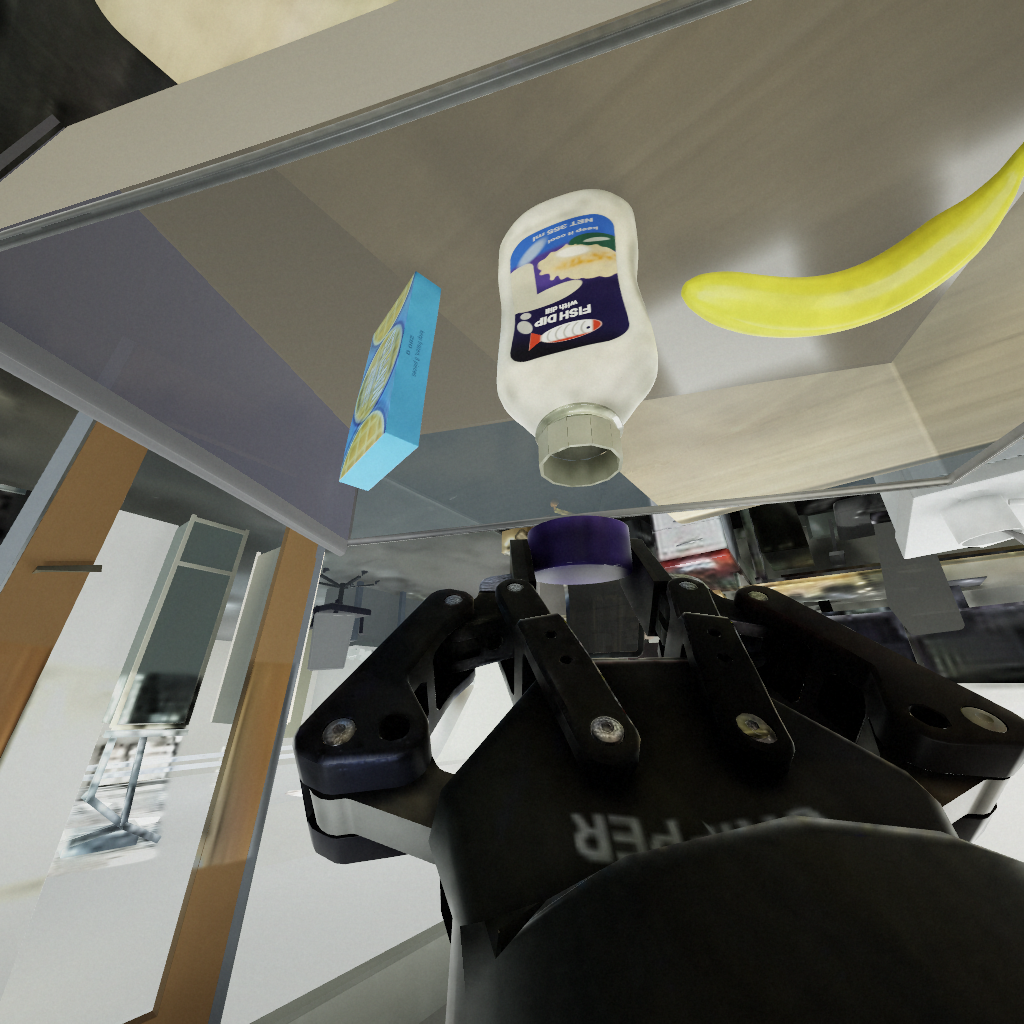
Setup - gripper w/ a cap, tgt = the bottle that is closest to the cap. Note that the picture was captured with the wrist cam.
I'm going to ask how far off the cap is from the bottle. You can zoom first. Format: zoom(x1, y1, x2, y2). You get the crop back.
zoom(470, 420, 710, 660)
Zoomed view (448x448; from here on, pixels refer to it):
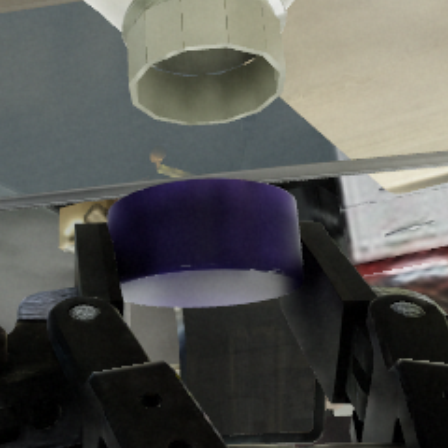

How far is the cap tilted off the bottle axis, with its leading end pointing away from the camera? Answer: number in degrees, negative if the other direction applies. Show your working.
Leading end at (198, 209)
10 mm back along its center line: (201, 254)
If it were straight, that would be at (201, 253)
The difference has a component of 1.4 px away from the camera
At about 1.54 px/mm, that's 1.4 / 1.54 = 0.9 mm
Its back end leans asin(0.9 / 10) = 5° that way, so its leading end points towards the camera
=> -5

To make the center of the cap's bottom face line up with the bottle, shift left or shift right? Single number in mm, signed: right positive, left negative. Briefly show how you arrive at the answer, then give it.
Leading end at (198, 209), bottle at (206, 88)
Gap along the axis ≈ 30.4 mm
Pushed straight on, it lands at (190, 88)
Its miss has a component of 16.2 px left
Scale that way ≈ 4.35 px/mm
Offset = 16.2 / 4.35 = 3.7 mm
=> 3.7

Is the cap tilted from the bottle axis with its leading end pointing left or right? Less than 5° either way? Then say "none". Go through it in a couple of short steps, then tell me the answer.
Leading end at (198, 209)
10 mm back along its center line: (201, 254)
If it were straight, that would be at (201, 253)
The difference has a component of 0.3 px right
At about 4.8 px/mm, that's 0.3 / 4.8 = 0.1 mm
Its back end leans asin(0.1 / 10) = 1° that way, so its leading end points left
=> none

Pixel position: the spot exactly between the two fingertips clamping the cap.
(193, 259)

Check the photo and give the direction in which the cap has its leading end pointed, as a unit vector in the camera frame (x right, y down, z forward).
[-0.02, -0.94, 0.34]

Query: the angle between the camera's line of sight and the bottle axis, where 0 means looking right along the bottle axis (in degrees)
59°
